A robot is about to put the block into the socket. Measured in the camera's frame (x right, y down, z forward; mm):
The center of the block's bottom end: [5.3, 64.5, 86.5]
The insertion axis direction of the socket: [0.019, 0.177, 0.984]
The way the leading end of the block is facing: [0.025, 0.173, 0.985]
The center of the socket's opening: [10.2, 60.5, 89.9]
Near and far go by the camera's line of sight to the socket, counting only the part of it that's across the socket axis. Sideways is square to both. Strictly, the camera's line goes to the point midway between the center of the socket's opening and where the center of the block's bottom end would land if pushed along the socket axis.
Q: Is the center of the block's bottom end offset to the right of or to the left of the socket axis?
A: left
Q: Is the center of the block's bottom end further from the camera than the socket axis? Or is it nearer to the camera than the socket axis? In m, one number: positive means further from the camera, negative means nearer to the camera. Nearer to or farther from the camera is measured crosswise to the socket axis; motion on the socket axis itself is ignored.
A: 0.0038
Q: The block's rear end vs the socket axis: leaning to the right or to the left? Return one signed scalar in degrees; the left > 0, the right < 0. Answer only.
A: 0
